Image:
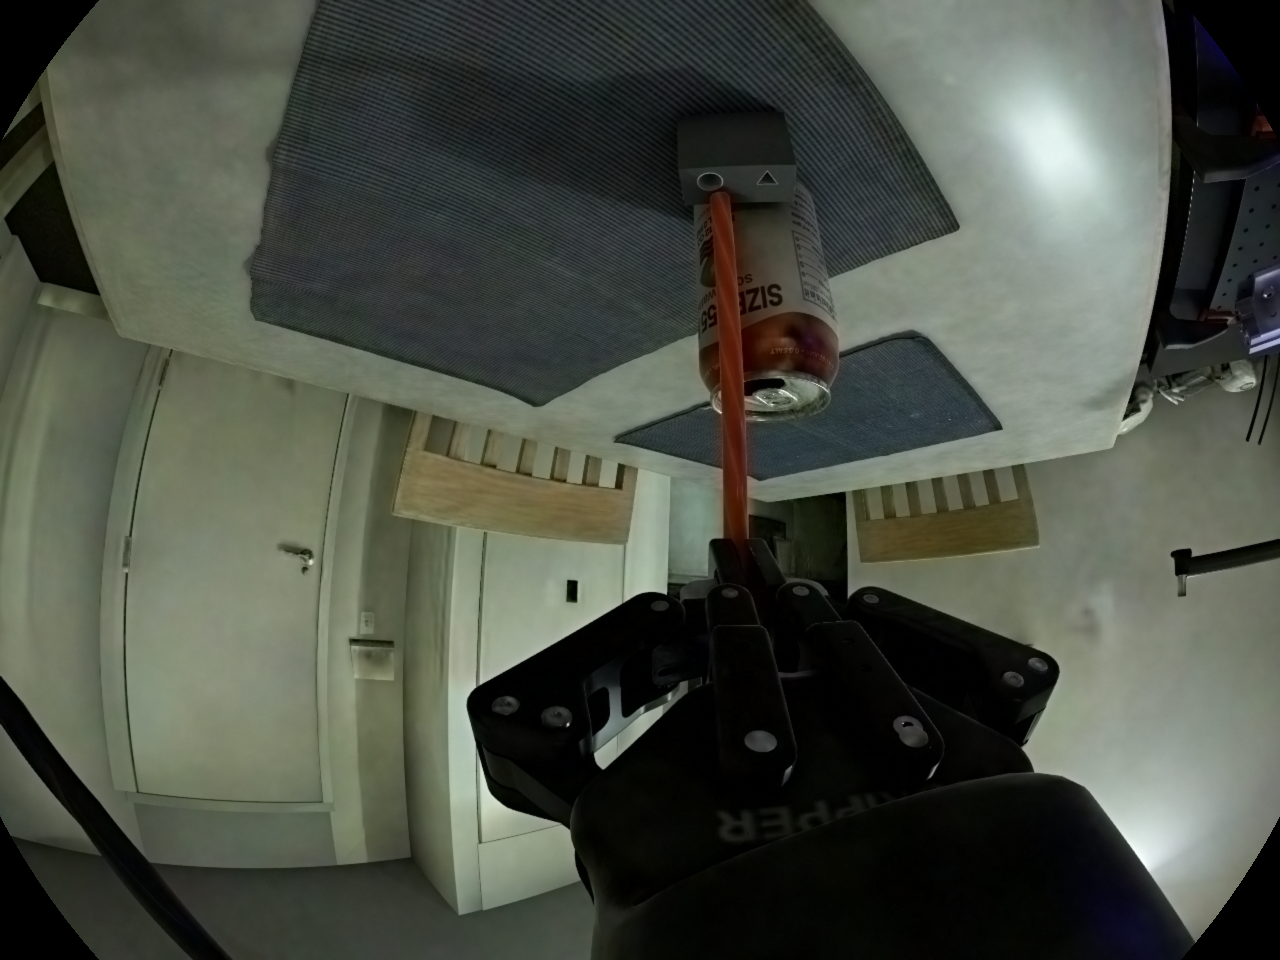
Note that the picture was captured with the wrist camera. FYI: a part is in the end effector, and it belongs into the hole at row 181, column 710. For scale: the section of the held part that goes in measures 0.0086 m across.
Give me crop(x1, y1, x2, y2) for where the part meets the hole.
crop(670, 160, 770, 260)
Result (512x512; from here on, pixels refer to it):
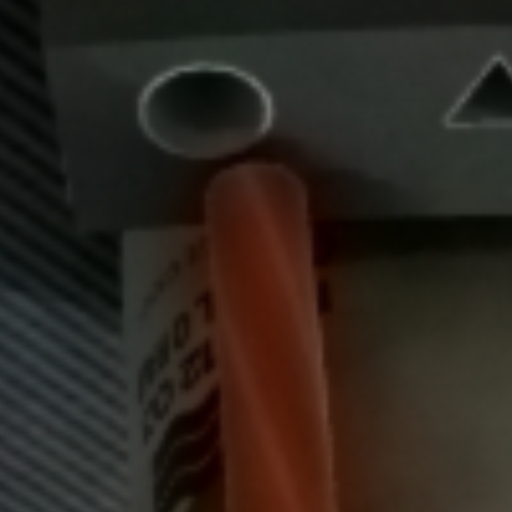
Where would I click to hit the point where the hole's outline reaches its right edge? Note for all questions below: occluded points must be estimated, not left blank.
[266, 109]
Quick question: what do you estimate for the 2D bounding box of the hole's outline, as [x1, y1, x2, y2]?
[144, 68, 265, 153]
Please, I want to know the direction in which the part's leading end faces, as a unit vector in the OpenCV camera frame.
[0.01, -0.99, 0.15]
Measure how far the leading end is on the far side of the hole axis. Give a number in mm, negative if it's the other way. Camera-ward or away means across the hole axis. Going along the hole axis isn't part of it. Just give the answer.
+8
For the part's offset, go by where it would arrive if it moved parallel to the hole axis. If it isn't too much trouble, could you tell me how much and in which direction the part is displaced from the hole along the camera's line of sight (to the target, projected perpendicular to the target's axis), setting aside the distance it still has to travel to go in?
8 mm away from the camera
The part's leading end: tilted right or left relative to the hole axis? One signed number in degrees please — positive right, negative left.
-1
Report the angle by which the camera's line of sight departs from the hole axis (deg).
43°
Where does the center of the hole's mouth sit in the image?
[205, 111]
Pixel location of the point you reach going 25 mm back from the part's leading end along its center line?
[274, 417]
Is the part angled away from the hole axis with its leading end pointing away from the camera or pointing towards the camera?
Towards
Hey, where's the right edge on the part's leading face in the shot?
[305, 190]
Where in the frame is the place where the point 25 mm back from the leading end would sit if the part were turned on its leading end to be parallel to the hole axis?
[270, 403]
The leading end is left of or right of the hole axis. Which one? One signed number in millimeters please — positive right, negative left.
+4
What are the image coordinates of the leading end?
[255, 192]
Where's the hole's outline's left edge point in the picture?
[144, 114]
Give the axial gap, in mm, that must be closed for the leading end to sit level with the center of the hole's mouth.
2 mm
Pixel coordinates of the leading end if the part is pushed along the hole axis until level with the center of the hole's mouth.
[254, 176]
